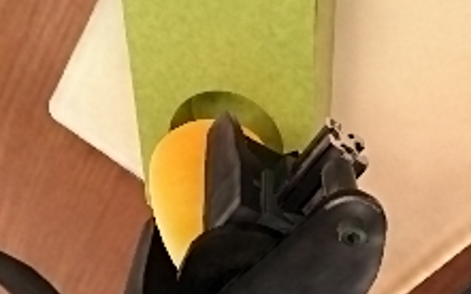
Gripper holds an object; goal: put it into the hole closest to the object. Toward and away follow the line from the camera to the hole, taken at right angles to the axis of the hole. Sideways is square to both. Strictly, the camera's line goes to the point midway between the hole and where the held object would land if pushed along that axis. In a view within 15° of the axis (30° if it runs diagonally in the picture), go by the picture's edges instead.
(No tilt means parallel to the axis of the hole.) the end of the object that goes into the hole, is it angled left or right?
left

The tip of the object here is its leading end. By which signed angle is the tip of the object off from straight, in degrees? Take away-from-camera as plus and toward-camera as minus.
+8°
